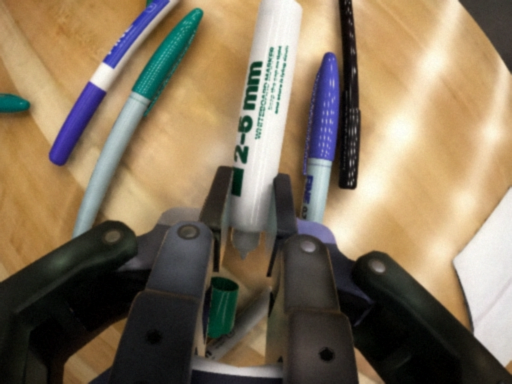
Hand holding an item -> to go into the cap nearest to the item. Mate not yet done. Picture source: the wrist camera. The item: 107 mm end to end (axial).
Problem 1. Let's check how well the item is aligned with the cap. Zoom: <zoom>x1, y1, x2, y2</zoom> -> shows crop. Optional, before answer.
<zoom>140, 120, 330, 310</zoom>
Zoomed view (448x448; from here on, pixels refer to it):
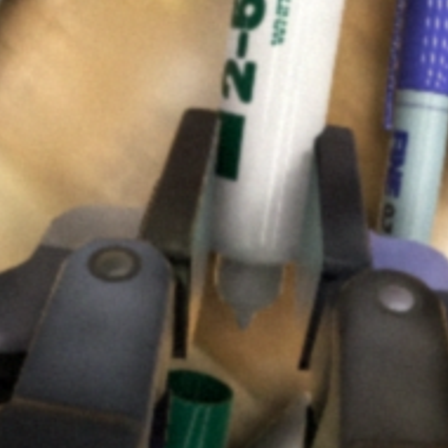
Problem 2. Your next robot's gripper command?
Tilt the item's back end 5 degrees to the right and 8 degrees away from the viewer, pivoting on its leading end. Shift the item 5.9 mm to the left and 3.2 mm away from the viewer. Then push it straight in.
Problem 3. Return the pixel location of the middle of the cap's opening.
(195, 386)
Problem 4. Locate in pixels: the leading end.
(242, 329)
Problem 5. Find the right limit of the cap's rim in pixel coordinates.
(231, 395)
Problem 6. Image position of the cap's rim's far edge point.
(199, 372)
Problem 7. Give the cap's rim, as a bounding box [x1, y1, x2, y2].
[159, 370, 230, 404]
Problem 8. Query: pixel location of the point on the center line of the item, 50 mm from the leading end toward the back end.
(285, 45)
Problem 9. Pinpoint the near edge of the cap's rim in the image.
(190, 402)
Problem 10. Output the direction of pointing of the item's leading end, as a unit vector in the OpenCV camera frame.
[-0.15, 0.97, 0.19]
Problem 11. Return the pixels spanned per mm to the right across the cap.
5.3
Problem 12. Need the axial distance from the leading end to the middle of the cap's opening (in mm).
14.9 mm
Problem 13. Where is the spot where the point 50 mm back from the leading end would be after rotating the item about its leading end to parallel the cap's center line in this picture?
(311, 53)
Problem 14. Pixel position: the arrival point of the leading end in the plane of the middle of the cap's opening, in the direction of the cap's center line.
(224, 401)
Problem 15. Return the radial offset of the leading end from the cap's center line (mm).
6.7 mm
